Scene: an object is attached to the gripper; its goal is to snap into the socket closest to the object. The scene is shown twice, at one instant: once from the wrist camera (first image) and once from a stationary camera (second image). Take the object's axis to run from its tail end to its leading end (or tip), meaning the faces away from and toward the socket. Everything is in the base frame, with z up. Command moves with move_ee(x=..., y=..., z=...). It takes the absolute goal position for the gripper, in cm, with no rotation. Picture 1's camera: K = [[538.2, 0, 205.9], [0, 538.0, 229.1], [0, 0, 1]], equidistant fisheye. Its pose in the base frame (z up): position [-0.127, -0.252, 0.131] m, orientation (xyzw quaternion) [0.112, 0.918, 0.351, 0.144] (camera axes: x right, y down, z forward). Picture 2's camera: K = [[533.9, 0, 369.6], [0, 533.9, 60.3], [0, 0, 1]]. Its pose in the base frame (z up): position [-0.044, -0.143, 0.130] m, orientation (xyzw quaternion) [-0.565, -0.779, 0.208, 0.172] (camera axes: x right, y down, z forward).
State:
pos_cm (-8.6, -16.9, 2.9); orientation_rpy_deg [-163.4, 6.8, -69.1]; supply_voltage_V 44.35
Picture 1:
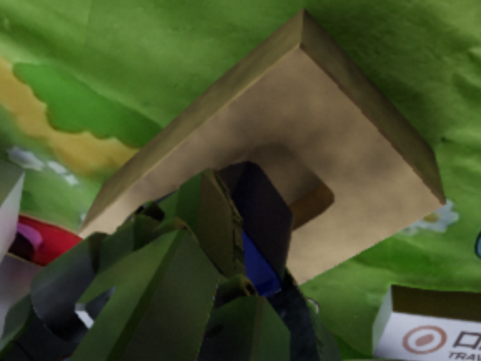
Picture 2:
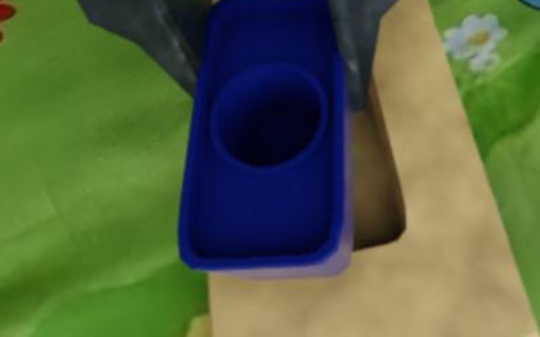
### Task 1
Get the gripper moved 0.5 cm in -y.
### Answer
move_ee(x=-8.6, y=-17.4, z=2.9)
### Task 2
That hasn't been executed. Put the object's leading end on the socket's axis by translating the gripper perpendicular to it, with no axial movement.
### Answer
move_ee(x=-9.4, y=-16.6, z=2.9)
